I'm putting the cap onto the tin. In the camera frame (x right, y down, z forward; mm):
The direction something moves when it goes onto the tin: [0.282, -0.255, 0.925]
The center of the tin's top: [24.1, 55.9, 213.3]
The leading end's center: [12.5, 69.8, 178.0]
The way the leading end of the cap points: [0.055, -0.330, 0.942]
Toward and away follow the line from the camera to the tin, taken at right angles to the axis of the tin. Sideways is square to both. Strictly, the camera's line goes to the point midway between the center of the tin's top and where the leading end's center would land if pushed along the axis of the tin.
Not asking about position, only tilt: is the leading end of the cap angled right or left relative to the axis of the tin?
left
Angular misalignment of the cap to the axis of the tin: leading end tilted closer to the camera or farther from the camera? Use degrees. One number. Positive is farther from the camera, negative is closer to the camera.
-0.3
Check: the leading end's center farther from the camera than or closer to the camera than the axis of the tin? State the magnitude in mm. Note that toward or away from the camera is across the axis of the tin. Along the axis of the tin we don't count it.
4.0 mm farther
